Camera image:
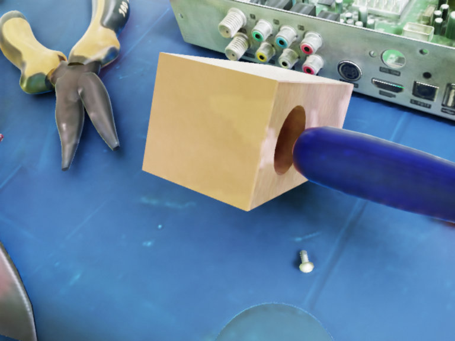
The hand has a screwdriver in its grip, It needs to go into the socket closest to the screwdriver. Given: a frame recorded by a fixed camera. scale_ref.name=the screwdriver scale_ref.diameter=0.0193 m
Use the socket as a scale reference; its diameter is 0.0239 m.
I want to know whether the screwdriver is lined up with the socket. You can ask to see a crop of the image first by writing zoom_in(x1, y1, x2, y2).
zoom_in(205, 0, 455, 250)
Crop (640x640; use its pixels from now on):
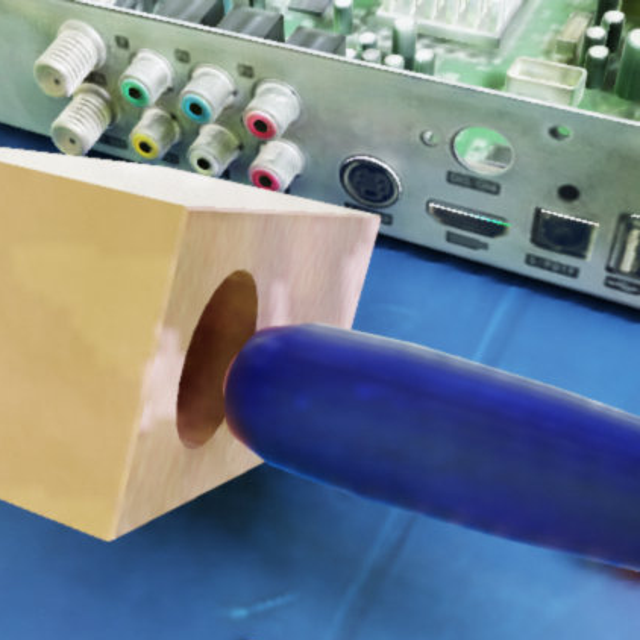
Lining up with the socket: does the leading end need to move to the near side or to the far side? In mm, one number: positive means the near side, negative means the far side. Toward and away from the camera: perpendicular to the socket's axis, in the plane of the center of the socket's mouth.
2.5
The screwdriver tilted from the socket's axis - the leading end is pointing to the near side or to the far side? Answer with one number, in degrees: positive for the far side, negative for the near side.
9
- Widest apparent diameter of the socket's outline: 188 px
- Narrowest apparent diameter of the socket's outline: 62 px
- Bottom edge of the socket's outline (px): [190, 449]
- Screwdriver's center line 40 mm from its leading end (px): [552, 470]
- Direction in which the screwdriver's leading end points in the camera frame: [-0.77, -0.28, 0.57]
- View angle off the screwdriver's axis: 63 deg
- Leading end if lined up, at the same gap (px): [236, 366]
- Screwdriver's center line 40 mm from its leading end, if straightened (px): [558, 476]
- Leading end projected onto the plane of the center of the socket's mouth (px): [221, 373]
